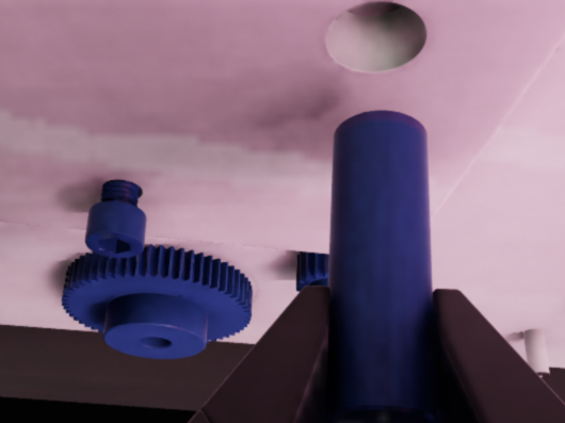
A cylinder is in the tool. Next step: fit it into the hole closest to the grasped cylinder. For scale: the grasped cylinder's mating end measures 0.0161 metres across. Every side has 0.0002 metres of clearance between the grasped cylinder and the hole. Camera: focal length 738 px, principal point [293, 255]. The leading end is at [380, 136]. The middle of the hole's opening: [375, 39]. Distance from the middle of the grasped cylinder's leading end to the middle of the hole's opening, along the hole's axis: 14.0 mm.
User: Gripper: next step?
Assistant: Move the cylinder 8.5 mm toward the viewer. Then push it straight in.
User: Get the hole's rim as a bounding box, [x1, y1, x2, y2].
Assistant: [326, 2, 425, 72]
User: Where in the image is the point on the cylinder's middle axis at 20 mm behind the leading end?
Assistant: [380, 240]
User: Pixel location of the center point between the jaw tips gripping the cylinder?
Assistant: [389, 301]
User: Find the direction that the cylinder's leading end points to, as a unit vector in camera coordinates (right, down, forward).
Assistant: [0.05, -0.90, 0.44]
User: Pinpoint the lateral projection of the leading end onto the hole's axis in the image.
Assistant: [378, 105]
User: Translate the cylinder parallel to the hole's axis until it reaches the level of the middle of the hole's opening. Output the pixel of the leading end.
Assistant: [377, 73]
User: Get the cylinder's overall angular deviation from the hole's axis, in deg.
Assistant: 1.9
